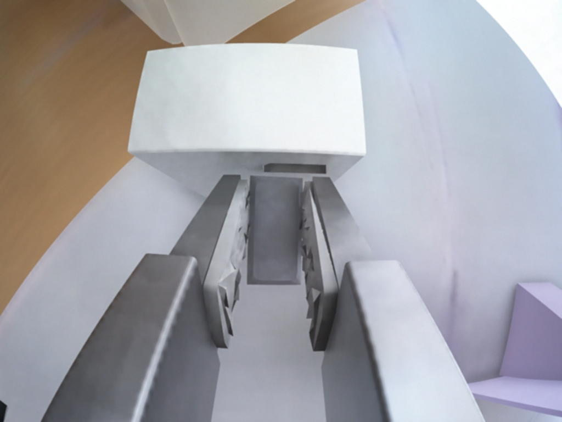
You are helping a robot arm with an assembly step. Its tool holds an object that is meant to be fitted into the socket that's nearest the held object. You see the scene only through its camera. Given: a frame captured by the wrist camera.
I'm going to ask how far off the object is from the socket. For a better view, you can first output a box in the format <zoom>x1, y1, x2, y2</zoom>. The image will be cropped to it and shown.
<zoom>180, 140, 360, 320</zoom>
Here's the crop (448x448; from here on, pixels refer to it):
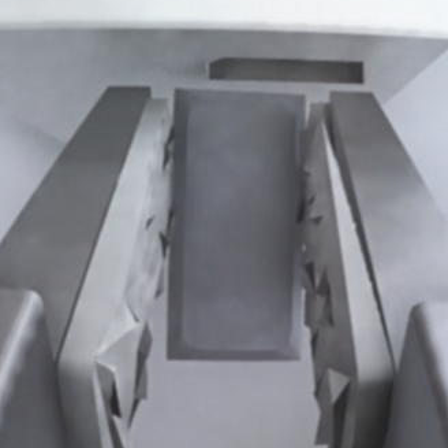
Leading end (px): (239, 93)

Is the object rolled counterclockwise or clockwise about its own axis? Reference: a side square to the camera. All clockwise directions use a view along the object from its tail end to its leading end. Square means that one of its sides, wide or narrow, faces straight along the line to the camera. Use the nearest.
Clockwise
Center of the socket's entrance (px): (290, 71)

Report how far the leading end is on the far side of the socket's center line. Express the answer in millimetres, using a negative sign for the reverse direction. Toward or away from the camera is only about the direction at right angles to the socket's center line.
2.2

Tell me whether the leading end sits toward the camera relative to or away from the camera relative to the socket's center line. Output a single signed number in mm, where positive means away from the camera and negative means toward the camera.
2.2

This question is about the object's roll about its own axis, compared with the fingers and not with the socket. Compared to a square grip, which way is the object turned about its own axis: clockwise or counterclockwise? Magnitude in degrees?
Clockwise, 7 degrees
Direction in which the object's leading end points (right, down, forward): [0.02, -0.99, 0.10]
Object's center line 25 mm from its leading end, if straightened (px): (234, 327)

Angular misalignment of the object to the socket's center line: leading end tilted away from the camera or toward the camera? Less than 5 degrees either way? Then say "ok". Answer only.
ok

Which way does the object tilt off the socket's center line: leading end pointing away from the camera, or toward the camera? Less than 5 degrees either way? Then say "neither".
neither

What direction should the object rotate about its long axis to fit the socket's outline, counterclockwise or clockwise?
Counterclockwise

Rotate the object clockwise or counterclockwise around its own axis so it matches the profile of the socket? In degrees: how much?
Counterclockwise, 6 degrees
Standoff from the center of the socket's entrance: 2.1 mm
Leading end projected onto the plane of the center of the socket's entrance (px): (239, 75)

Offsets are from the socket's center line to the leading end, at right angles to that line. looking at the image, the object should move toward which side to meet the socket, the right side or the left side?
the right side

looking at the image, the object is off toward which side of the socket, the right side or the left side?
the left side
